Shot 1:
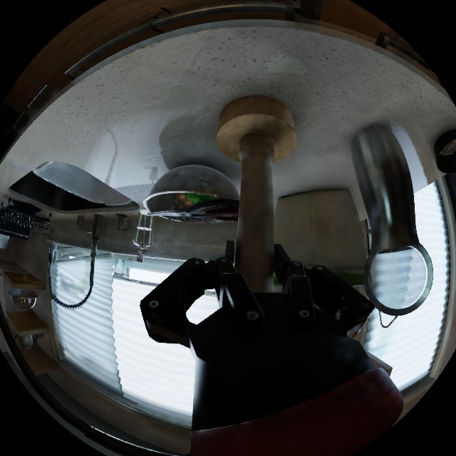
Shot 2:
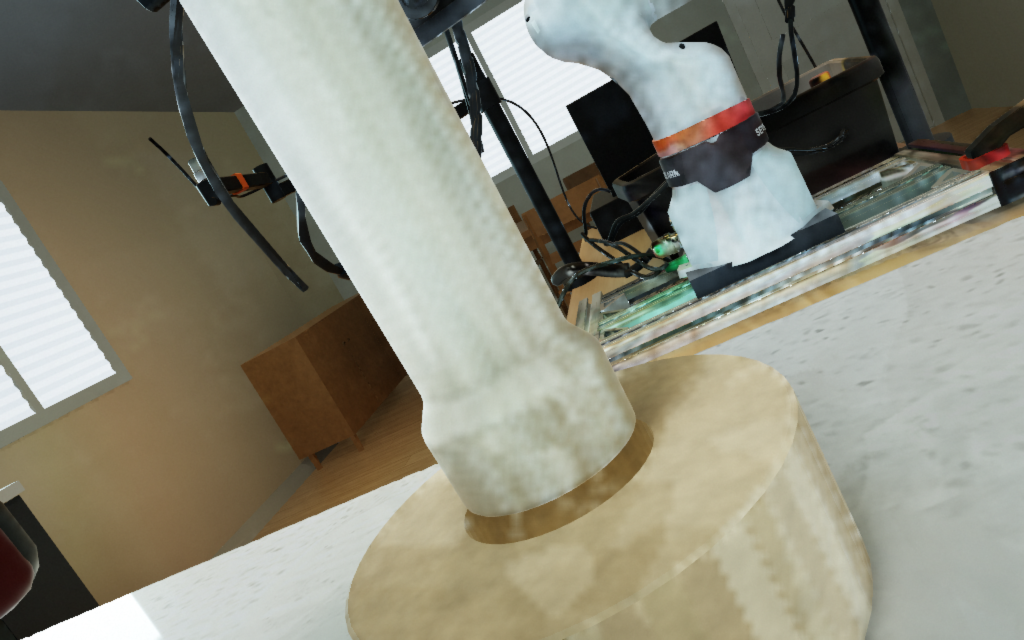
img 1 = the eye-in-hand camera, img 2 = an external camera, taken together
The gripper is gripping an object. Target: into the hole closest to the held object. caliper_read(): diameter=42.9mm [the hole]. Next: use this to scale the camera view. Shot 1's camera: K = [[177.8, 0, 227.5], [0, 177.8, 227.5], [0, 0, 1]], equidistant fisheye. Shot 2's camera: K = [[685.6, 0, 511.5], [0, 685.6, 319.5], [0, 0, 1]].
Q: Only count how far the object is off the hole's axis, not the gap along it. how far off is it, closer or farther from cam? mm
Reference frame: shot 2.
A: farther, 2.8 mm

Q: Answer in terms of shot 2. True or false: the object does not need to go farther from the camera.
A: True

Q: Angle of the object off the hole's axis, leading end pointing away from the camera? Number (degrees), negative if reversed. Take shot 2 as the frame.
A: -1.1

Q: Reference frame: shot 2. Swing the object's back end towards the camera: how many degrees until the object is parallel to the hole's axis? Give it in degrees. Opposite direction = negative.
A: 1.1

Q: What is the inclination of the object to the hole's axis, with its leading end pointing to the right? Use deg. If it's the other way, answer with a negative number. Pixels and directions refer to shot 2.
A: 0.5
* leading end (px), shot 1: (256, 143)
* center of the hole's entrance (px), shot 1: (256, 143)
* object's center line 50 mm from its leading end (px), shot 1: (256, 179)
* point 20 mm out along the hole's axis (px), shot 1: (257, 156)
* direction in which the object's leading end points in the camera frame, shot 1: [0.07, -0.97, 0.22]
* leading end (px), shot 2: (551, 461)
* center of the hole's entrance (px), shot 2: (556, 475)
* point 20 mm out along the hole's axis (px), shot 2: (510, 392)
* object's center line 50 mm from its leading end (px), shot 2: (432, 249)
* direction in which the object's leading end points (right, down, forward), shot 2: [0.48, 0.86, 0.16]
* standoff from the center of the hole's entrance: 2.0 mm
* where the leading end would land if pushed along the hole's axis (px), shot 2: (555, 469)
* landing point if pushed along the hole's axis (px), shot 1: (256, 142)

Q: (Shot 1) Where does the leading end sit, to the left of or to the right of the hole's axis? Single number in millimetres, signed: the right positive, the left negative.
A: -0.4
